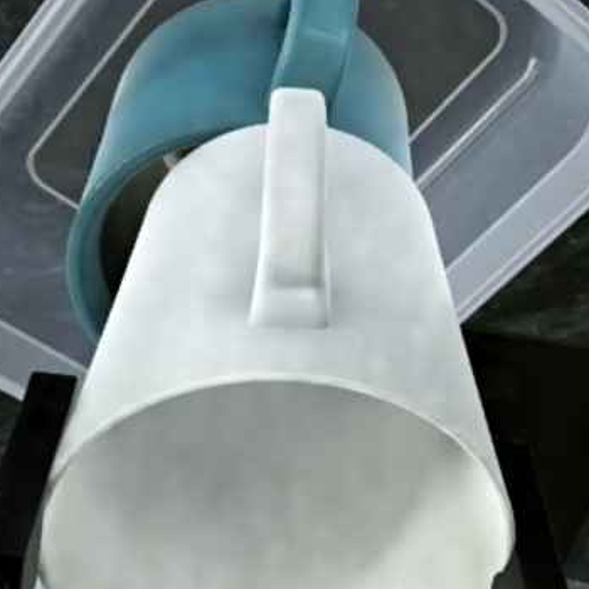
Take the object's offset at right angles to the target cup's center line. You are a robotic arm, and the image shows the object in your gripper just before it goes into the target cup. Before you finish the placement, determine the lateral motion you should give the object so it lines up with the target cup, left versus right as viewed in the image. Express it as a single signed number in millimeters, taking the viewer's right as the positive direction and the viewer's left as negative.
-9 mm
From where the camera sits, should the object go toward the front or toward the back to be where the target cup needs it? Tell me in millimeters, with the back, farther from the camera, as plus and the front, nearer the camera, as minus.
+10 mm
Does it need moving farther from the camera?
Yes.
